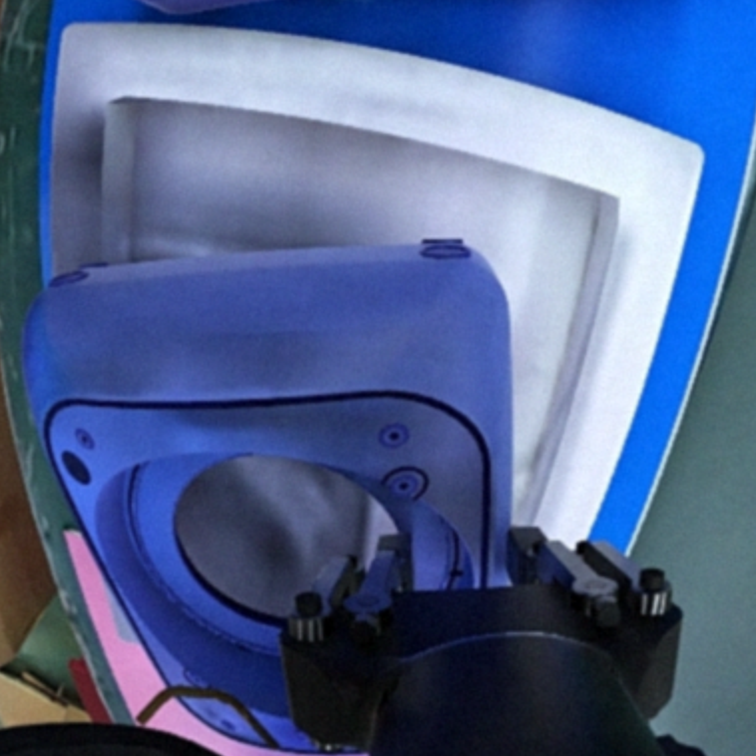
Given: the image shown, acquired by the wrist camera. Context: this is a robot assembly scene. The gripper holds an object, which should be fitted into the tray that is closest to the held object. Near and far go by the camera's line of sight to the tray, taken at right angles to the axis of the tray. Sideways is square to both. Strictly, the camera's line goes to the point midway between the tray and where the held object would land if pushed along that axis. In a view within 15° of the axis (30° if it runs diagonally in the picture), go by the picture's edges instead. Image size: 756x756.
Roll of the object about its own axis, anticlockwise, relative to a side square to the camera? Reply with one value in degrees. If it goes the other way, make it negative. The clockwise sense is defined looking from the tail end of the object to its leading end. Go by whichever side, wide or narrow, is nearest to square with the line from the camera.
20.3
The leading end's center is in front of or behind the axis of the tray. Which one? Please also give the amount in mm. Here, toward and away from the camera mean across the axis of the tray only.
20.7 mm behind
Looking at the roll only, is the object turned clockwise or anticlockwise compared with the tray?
Anticlockwise
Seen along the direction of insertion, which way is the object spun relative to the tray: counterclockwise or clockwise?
It's spun counterclockwise.
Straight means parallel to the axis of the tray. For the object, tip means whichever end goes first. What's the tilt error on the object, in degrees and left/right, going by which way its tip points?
3.0° left
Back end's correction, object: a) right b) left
b
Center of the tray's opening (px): (315, 462)
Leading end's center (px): (296, 523)
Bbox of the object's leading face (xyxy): [43, 232, 513, 671]
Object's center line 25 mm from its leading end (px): (287, 563)
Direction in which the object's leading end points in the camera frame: [-0.07, -0.43, 0.90]
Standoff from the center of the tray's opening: 18.0 mm
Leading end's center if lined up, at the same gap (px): (306, 486)
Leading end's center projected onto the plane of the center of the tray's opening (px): (305, 498)
